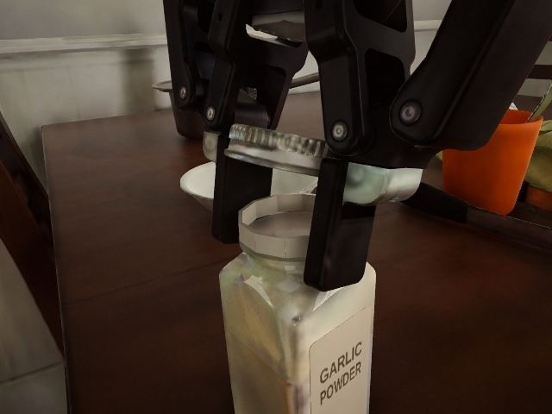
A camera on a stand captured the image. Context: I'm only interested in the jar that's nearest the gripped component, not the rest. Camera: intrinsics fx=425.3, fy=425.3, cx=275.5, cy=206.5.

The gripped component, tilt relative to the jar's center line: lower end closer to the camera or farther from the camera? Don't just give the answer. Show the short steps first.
Lower end at (292, 167)
10 mm back along its center line: (299, 136)
If it were straight, that would be at (291, 136)
The difference has a component of 1.6 px farther from the camera
At about 0.73 px/mm, that's 1.6 / 0.73 = 2.2 mm
Its rear end leans asin(2.2 / 10) = 13° that way, so its lower end points closer to the camera
So: closer
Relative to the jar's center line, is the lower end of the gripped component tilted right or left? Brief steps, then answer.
Lower end at (292, 167)
10 mm back along its center line: (299, 136)
If it were straight, that would be at (291, 136)
The difference has a component of 7.3 px right
At about 3.2 px/mm, that's 7.3 / 3.2 = 2.3 mm
Its rear end leans asin(2.3 / 10) = 13° that way, so its lower end points left
So: left
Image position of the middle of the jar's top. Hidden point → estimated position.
(294, 212)
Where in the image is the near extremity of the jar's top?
(295, 238)
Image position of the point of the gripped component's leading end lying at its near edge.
(297, 174)
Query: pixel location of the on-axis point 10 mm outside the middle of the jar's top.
(293, 184)
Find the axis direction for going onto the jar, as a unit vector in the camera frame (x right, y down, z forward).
[0.05, 0.92, 0.38]
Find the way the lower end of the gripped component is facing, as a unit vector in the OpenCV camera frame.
[-0.19, 0.97, 0.17]
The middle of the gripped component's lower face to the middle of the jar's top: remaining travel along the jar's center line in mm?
15.5 mm
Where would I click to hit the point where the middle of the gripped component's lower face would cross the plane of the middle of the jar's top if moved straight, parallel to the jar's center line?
(294, 212)
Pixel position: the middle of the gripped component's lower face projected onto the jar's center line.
(293, 167)
